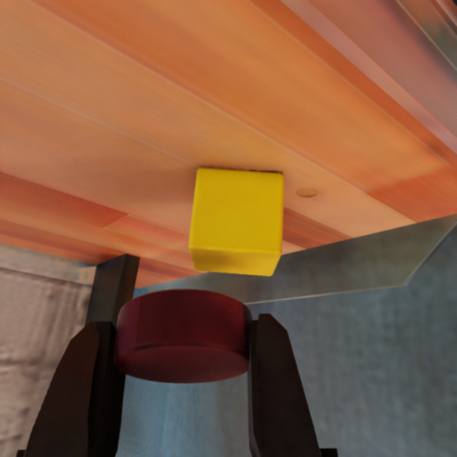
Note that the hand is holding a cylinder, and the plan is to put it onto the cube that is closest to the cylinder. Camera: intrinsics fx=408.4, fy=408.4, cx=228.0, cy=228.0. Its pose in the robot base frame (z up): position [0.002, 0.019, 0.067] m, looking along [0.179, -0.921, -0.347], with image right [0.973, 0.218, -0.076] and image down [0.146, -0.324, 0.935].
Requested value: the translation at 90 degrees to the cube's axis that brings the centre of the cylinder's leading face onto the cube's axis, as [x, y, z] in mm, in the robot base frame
[14.5, -1.1, 0.0]

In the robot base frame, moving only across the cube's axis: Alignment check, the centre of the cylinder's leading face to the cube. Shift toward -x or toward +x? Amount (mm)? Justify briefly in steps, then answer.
Move to the right ≈ 14.2 mm, along [0.99, 0.16, 0.00]
Move away from the viewer ≈ 3.4 mm, along [0.16, -0.99, 0.00]
x: 14.2 × 0.99 + 3.4 × 0.16 = 14.6 mm
=> 14.6 mm +x

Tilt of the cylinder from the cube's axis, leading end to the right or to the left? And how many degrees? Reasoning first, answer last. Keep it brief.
Leading end at (186, 315)
10 mm back along its center line: (185, 345)
If it were straight, that would be at (183, 347)
The difference has a component of 2.6 px to the right
At about 3.23 px/mm, that's 2.6 / 3.23 = 0.8 mm
Its back end leans asin(0.8 / 10) = 5° that way, so its leading end points to the left
=> 5° left

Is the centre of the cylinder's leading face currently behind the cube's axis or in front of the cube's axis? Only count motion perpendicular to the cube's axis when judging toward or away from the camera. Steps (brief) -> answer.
Leading end at (186, 315), cube at (234, 264)
Gap along the axis ≈ 19.2 mm
Pushed straight on, it lands at (192, 257)
Its miss has a component of 2.7 px toward the viewer
Scale that way ≈ 0.79 px/mm
Offset = 2.7 / 0.79 = 3.4 mm
=> in front

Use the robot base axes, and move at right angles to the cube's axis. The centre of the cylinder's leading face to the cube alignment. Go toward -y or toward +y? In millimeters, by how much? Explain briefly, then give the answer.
Move to the right ≈ 14.2 mm, along [0.99, 0.16, 0.00]
Move away from the viewer ≈ 3.4 mm, along [0.16, -0.99, 0.00]
y: 14.2 × 0.16 + 3.4 × -0.99 = -1.1 mm
=> 1.1 mm -y

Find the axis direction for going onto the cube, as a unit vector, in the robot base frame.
[0.00, 0.00, -1.00]

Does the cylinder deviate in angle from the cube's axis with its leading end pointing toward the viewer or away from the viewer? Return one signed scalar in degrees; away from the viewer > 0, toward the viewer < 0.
14

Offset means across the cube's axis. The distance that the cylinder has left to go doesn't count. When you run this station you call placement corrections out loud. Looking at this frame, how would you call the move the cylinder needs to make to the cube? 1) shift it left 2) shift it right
2

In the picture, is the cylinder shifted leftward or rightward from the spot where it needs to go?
It's shifted leftward.

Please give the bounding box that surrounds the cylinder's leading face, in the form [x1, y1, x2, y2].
[119, 286, 251, 336]

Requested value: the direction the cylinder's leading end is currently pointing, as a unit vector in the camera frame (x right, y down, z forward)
[-0.02, -0.83, 0.56]
